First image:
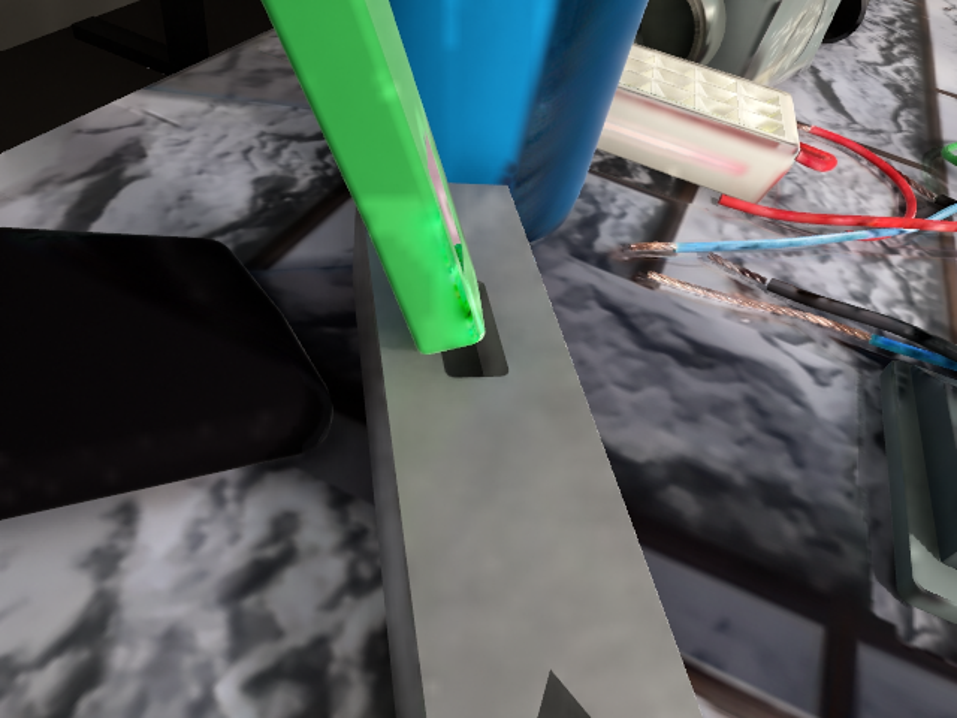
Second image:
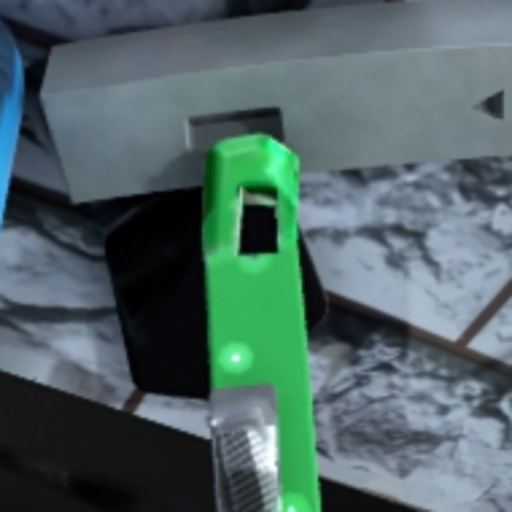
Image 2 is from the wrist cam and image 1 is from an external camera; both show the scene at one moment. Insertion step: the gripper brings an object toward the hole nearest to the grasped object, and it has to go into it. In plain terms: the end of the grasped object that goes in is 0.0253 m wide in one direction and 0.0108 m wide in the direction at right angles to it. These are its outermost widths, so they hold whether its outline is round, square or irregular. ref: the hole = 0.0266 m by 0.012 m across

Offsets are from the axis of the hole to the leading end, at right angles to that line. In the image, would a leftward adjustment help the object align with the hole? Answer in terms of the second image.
Yes

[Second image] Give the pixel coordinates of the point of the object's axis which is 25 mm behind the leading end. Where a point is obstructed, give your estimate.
x=252, y=221

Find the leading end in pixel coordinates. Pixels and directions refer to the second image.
x=248, y=142

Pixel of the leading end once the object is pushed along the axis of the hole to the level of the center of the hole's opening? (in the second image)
x=247, y=137

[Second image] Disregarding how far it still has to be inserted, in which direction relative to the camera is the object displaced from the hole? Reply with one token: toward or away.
away

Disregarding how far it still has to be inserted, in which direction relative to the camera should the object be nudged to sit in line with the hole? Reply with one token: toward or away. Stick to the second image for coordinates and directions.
toward

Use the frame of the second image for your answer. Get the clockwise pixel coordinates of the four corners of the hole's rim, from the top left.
x=181, y=118, x=280, y=105, x=285, y=142, x=189, y=154

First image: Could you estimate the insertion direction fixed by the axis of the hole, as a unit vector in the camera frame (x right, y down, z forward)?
[-0.17, 0.68, 0.72]

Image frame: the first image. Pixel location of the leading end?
x=457, y=328

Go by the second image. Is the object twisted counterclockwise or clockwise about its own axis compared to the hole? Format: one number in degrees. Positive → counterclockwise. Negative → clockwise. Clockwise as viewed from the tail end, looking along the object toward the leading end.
-6

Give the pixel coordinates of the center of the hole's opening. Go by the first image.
x=466, y=325

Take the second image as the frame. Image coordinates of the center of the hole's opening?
x=234, y=130

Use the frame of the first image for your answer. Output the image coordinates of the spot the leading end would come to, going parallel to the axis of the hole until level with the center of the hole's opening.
x=455, y=337

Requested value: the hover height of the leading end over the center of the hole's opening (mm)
3

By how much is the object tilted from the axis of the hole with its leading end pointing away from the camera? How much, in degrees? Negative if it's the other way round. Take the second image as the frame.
-23

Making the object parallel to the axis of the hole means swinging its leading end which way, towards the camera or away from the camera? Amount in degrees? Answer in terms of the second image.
23 degrees away

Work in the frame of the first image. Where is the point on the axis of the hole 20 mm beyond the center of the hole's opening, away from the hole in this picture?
x=484, y=242

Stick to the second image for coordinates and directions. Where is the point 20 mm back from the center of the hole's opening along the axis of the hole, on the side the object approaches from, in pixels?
x=236, y=171

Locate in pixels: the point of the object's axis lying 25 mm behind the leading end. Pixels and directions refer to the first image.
x=416, y=222

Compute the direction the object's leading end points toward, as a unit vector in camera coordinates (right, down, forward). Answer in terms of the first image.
[0.24, 0.65, 0.73]

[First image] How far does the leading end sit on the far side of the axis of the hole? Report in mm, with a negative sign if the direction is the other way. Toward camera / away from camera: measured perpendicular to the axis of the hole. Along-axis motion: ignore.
-4
